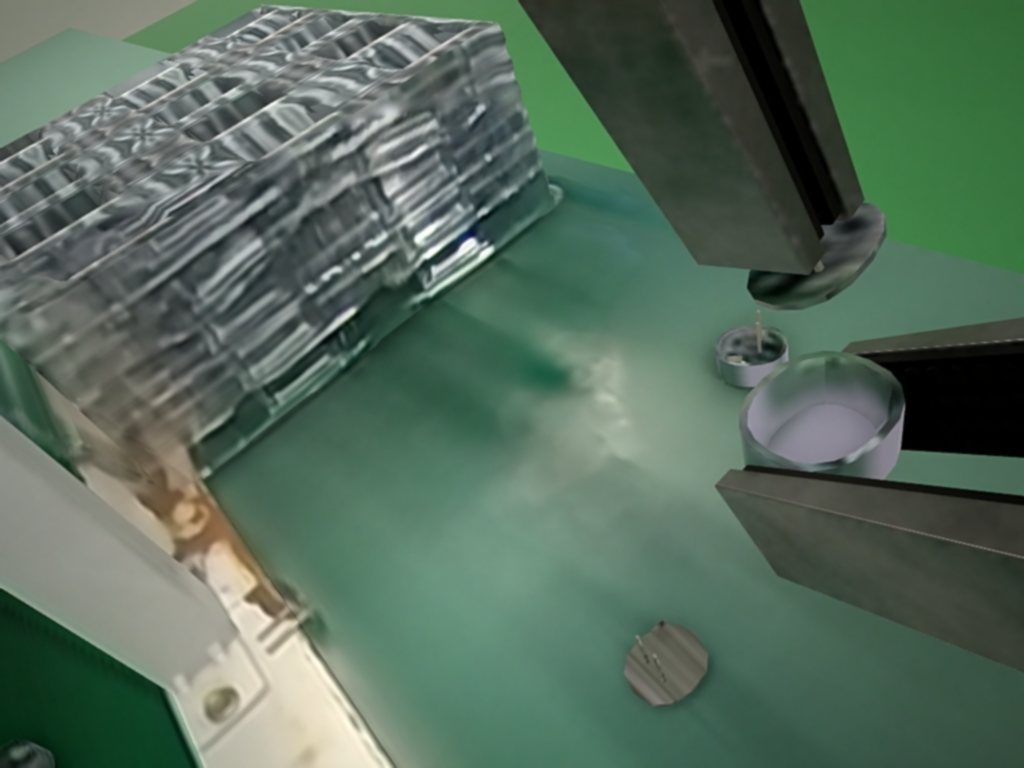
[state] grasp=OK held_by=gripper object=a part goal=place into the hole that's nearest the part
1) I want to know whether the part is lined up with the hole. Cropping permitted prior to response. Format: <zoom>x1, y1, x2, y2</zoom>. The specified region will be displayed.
<zoom>614, 150, 1024, 560</zoom>
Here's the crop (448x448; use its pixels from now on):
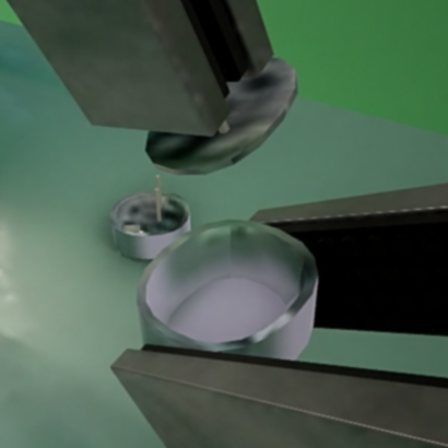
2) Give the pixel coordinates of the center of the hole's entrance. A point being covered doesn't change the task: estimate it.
(224, 281)
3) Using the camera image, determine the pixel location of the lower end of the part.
(220, 117)
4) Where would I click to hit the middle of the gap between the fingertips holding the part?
(169, 76)
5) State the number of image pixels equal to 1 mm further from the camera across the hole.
4.9
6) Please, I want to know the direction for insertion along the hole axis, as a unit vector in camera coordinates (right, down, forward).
[0.30, 0.68, 0.67]
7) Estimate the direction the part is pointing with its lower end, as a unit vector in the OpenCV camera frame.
[0.58, 0.63, 0.52]
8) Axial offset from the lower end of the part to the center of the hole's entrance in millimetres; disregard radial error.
19.1 mm
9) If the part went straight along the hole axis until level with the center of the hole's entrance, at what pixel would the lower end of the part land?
(221, 208)
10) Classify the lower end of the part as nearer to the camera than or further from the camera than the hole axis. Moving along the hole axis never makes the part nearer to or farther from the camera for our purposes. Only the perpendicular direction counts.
further
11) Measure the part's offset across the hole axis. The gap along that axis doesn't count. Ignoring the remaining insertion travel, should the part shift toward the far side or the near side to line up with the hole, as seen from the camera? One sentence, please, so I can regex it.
It should shift toward the near side.
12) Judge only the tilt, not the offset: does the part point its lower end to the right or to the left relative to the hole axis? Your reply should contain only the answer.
right
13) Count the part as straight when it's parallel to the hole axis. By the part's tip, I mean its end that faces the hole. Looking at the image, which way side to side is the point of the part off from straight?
Right
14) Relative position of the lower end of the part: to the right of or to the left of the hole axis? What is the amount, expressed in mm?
0.3 mm left
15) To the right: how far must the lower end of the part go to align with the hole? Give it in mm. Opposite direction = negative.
0.3
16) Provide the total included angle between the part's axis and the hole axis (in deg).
18.6
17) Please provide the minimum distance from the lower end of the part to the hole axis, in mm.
16.3
